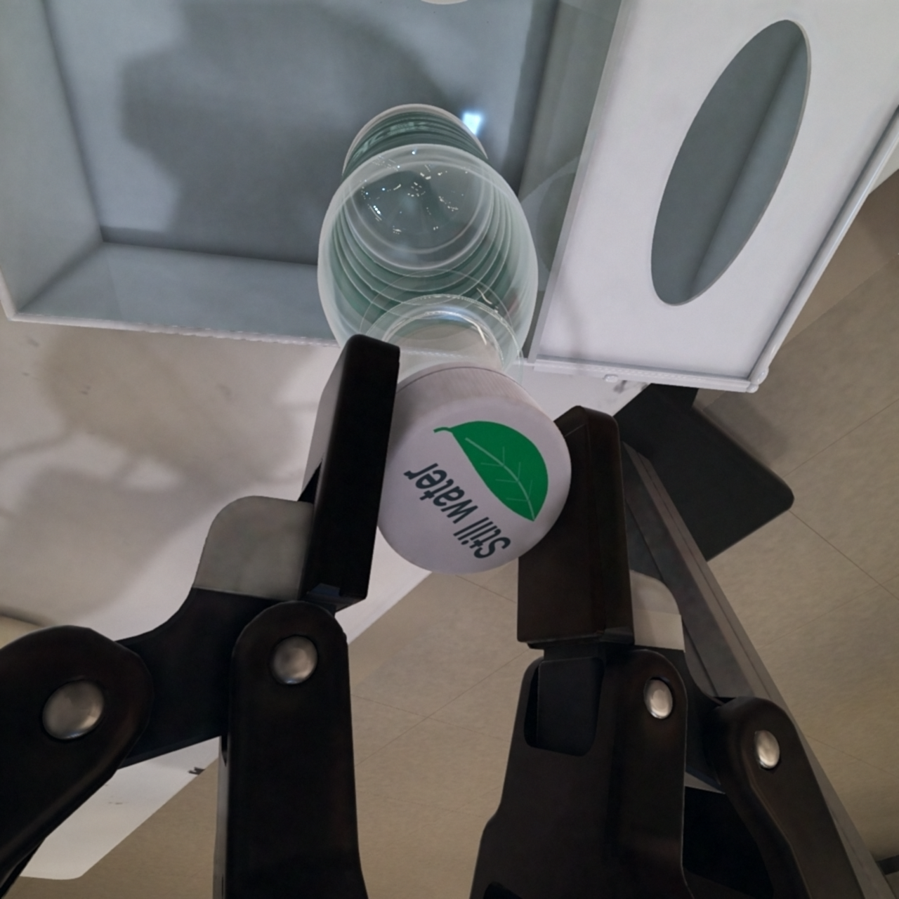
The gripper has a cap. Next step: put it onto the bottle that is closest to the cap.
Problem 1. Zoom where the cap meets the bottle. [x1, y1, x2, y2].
[310, 240, 630, 560]
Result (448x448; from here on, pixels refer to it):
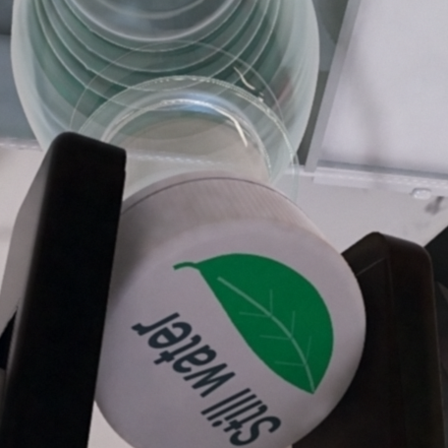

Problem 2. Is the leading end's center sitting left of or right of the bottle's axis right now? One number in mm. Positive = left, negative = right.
-0.6

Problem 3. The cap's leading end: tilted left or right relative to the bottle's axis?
left

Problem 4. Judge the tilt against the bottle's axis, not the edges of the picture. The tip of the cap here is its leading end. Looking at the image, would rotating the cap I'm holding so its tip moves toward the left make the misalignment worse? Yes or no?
Yes

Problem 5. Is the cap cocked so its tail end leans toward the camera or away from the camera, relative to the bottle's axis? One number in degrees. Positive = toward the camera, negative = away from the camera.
11

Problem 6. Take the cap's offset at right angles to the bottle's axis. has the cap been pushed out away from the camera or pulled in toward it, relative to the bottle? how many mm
pushed out away from the camera, 1.7 mm

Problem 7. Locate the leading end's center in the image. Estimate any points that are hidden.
[200, 295]

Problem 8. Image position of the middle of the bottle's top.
[190, 253]

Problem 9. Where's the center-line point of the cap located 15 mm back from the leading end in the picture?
[233, 355]

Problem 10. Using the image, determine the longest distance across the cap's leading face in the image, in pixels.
260 px

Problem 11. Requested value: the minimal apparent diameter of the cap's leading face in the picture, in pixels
225 px

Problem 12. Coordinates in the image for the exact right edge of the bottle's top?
[287, 241]

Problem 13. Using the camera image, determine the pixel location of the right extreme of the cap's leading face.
[322, 269]

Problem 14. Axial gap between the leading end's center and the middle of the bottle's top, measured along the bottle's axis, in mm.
6.8 mm

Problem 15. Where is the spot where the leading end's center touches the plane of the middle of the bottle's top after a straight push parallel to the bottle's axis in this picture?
[196, 263]

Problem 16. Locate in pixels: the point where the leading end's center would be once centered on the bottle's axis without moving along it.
[194, 285]

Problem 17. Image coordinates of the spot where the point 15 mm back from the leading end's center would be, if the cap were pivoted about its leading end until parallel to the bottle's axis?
[211, 380]
